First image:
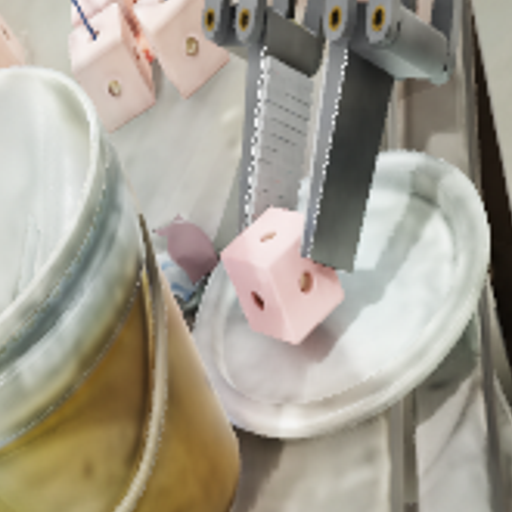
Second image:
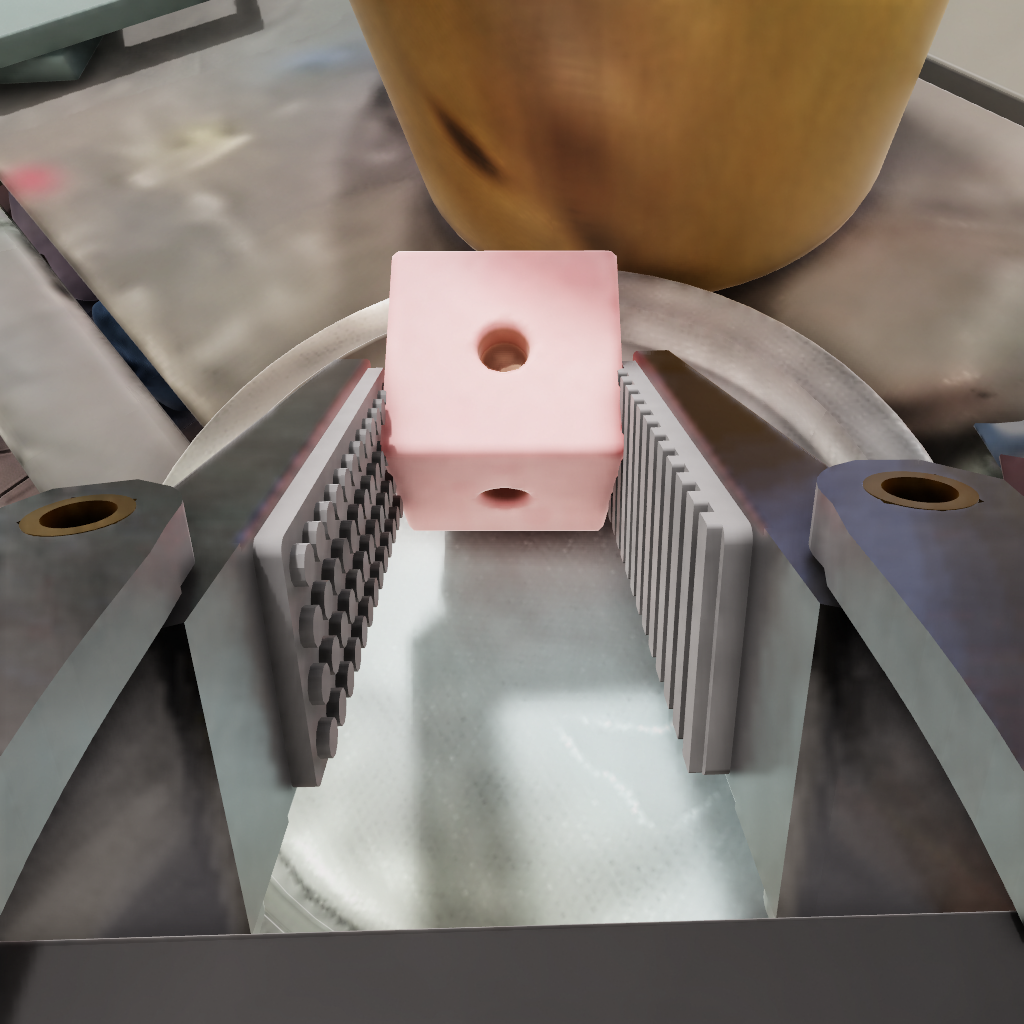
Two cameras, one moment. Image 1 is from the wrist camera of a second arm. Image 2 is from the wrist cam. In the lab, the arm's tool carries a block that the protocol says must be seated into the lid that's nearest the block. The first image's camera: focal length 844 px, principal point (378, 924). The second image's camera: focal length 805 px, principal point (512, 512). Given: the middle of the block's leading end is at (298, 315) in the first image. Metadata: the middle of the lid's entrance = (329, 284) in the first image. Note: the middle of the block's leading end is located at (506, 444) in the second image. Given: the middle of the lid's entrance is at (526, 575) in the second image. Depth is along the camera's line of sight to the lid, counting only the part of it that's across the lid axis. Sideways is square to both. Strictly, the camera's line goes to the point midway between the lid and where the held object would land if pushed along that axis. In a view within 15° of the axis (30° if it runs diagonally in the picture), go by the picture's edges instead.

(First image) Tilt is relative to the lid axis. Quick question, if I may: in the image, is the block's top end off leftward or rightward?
It is off 6° rightward.
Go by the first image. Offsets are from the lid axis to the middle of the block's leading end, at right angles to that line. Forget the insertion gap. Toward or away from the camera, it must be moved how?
Away from the camera
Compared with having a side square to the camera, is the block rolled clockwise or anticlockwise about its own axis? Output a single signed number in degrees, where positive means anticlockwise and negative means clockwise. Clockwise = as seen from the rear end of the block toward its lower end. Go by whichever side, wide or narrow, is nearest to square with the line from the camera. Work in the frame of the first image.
31
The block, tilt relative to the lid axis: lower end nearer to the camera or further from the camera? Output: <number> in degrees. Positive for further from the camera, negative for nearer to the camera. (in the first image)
-10
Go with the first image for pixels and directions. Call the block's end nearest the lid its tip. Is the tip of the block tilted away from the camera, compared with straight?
No
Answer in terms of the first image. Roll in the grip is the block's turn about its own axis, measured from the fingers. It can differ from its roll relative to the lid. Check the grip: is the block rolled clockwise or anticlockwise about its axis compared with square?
clockwise
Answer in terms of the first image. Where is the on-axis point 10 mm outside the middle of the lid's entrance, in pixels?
(319, 261)
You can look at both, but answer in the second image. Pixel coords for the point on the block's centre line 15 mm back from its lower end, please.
(505, 400)
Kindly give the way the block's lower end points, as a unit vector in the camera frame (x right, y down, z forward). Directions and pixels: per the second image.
[0.01, 0.34, 0.94]
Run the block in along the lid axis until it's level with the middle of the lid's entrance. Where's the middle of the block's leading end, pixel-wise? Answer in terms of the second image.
(509, 463)
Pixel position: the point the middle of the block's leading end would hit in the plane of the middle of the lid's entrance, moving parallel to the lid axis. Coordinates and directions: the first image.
(303, 326)
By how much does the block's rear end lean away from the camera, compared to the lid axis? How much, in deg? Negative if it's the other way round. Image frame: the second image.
-11
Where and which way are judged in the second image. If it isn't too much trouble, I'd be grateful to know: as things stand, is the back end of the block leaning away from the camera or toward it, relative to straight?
Toward
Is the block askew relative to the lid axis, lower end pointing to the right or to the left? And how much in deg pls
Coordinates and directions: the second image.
4° left
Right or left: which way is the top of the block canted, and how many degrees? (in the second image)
Right, 4 degrees
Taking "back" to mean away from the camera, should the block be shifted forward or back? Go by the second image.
forward
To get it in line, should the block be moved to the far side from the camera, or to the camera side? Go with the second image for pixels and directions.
To the camera side, 21 mm.
